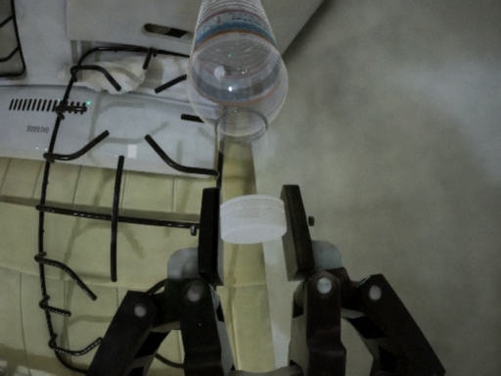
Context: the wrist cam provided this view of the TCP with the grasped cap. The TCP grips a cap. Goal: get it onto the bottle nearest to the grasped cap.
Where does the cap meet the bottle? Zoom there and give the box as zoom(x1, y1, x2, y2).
zoom(120, 40, 340, 260)
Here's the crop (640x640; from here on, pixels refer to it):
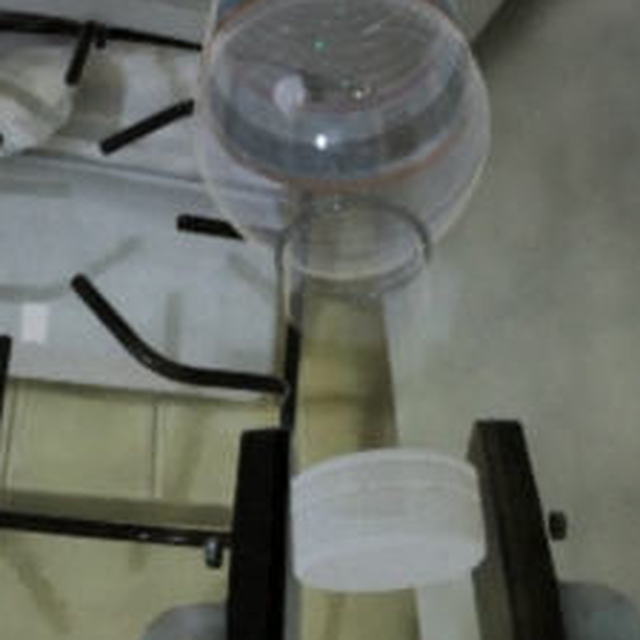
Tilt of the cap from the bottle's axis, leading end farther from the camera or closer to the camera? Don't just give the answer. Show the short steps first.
If it were straight, the cap would be seen about 72° from end-on
It's seen about 69° from end-on
Its back end leans 72 - 69 = 3° closer to the camera, so its leading end points farther from the camera
Final answer: farther
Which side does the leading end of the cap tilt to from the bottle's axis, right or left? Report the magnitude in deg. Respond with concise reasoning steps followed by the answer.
Leading end at (381, 490)
10 mm back along its center line: (388, 554)
If it were straight, that would be at (388, 555)
The difference has a component of 0.3 px right
At about 7.04 px/mm, that's 0.3 / 7.04 = 0.0 mm
Its back end leans asin(0.0 / 10) = 0° that way
Final answer: 0 deg
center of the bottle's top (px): (353, 258)
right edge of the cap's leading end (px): (477, 479)
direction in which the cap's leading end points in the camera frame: [-0.10, -0.89, 0.45]
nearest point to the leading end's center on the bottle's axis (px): (376, 490)
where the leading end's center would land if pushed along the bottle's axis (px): (358, 257)
